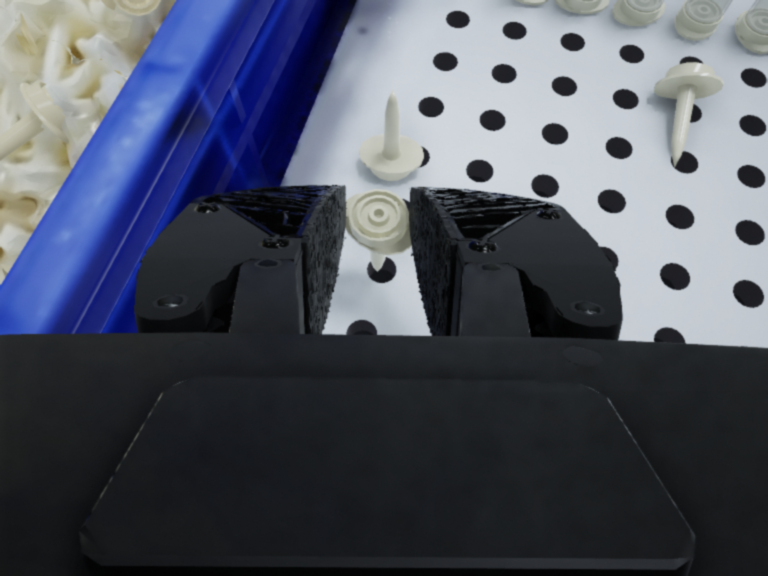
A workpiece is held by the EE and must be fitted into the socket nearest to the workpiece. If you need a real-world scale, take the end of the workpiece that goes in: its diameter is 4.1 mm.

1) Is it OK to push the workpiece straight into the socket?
Yes. It's lined up and straight, so guide it straight in.
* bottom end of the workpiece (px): [377, 271]
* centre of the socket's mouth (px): [381, 269]
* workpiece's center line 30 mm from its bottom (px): [378, 228]
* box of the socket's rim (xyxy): [367, 256, 396, 283]
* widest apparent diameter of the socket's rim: 30 px
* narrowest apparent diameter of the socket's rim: 27 px
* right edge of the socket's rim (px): [396, 269]
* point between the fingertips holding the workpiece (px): [377, 205]
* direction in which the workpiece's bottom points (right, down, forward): [-0.02, 0.40, 0.92]
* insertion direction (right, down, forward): [0.00, 0.39, 0.92]
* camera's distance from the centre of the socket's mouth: 19.8 cm
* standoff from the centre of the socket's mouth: 2 mm
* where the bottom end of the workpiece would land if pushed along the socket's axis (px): [377, 273]
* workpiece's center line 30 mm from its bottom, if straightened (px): [376, 228]
